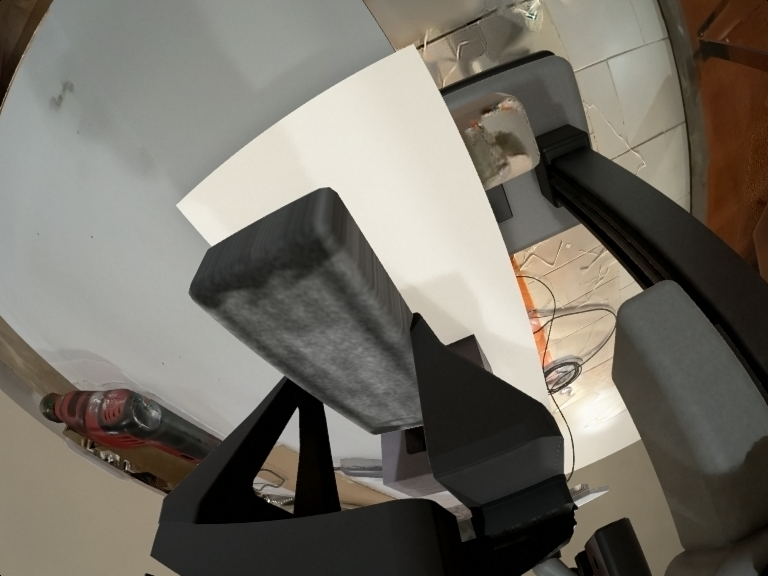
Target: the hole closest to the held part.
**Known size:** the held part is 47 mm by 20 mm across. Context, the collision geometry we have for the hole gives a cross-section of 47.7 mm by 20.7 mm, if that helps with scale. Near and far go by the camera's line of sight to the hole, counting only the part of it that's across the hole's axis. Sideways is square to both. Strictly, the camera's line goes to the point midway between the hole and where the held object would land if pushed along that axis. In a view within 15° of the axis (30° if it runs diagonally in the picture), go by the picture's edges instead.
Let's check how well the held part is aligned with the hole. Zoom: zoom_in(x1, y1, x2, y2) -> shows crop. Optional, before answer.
zoom_in(110, 110, 540, 540)
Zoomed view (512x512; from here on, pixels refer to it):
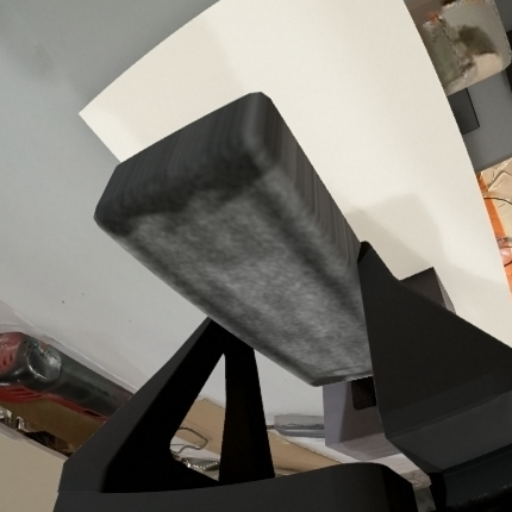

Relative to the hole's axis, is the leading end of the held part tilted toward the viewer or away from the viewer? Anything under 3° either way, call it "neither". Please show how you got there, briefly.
Leading end at [361, 357]
50 mm back along its center line: [308, 304]
If it were straight, that would be at [296, 295]
The difference has a component of 13.7 px toward the viewer
At about 2.04 px/mm, that's 13.7 / 2.04 = 6.7 mm
Its back end leans asin(6.7 / 50) = 8° that way, so its leading end points away from the viewer
Answer: Away

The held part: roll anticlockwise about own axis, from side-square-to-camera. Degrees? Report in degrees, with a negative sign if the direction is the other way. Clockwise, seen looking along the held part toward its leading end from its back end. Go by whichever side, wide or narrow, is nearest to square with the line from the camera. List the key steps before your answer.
Across its leading end, its midline runs from [313, 368] to [413, 344]
Square to the camera, that would run from [323, 395] to [399, 319]
So it's rolled about 36° clockwise
Answer: -36

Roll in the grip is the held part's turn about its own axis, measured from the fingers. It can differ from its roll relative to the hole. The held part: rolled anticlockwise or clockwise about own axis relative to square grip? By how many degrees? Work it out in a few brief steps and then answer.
Across its leading end, its midline runs from [313, 368] to [413, 344]
Square in the fingers, that would run from [313, 374] to [412, 338]
So it's rolled about 7° clockwise
Answer: 7° clockwise
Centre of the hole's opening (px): [395, 380]
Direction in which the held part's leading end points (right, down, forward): [0.41, 0.62, 0.66]
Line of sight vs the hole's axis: 31°
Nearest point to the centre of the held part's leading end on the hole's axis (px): [366, 351]
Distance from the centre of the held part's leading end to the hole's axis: 3.2 mm
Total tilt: 8°
